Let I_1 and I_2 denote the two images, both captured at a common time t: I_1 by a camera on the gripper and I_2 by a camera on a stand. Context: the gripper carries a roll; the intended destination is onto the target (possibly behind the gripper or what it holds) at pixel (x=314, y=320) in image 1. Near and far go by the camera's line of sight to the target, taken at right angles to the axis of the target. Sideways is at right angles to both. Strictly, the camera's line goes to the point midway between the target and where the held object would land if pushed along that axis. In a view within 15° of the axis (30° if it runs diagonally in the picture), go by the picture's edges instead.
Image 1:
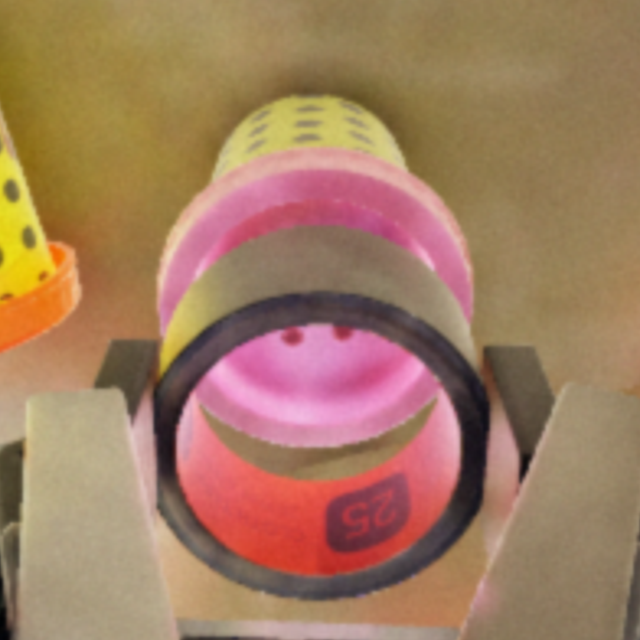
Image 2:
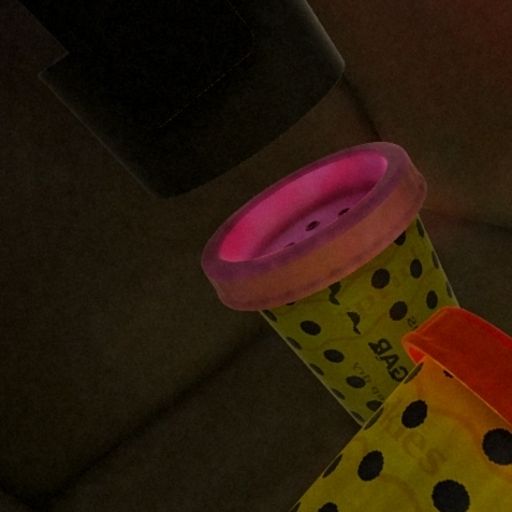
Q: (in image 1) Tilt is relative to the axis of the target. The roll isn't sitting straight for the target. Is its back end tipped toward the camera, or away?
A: Toward
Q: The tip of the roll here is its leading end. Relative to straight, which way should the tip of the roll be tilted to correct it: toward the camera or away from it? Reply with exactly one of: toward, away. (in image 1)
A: toward
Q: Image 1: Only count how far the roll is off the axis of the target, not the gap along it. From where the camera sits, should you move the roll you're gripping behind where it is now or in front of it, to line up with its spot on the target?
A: Behind
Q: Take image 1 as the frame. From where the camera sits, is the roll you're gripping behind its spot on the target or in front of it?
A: In front
